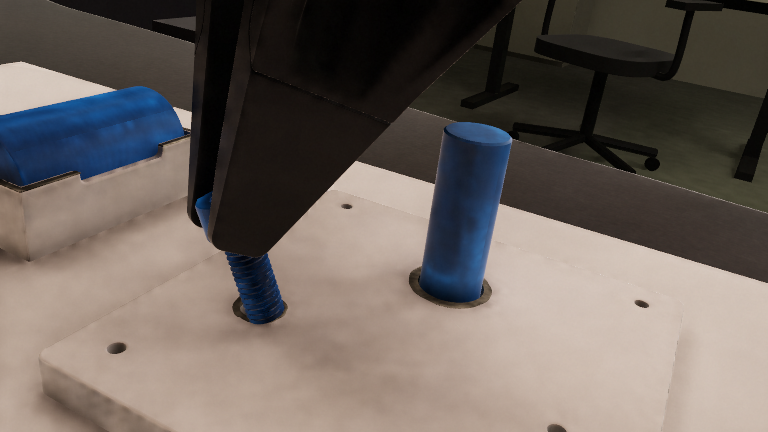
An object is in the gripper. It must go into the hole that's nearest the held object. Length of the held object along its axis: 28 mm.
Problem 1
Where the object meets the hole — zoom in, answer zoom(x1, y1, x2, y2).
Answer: zoom(160, 220, 320, 380)
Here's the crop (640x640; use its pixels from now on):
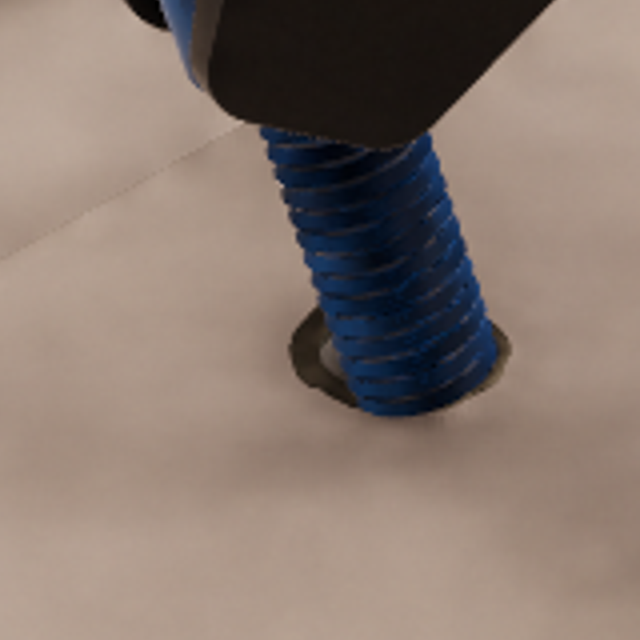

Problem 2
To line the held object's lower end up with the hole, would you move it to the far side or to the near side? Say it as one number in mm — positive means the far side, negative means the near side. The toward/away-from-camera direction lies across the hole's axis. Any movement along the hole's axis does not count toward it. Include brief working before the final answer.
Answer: Lower end at [425, 373], hole at [400, 348]
Gap along the axis ≈ 4.1 mm
Pushed straight in, it lands at [423, 436]
Its miss has a component of 87.4 px to the near side
Scale that way ≈ 10.32 px/mm
Offset = 87.4 / 10.32 = 8.5 mm
Answer: 8.5

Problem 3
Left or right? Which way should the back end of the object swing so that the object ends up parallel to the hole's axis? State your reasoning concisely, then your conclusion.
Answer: Lower end at [425, 373]
10 mm back along its center line: [371, 213]
If it were straight, that would be at [432, 213]
The difference has a component of 61.6 px left
At about 19.53 px/mm, that's 61.6 / 19.53 = 3.2 mm
Its back end leans asin(3.2 / 10) = 19° that way, so its lower end points right
Answer: right

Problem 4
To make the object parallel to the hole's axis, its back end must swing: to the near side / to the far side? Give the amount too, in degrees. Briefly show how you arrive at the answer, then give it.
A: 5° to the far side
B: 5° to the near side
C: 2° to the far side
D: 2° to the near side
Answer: If it were straight, the object would be seen about 56° from end-on
It's seen about 61° from end-on
Its back end leans 61 - 56 = 5° to the far side, so its lower end points to the near side
Answer: B

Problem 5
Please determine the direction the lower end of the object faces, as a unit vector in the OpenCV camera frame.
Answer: [0.21, 0.89, 0.40]

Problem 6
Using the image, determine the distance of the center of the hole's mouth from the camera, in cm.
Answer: 15.2 cm
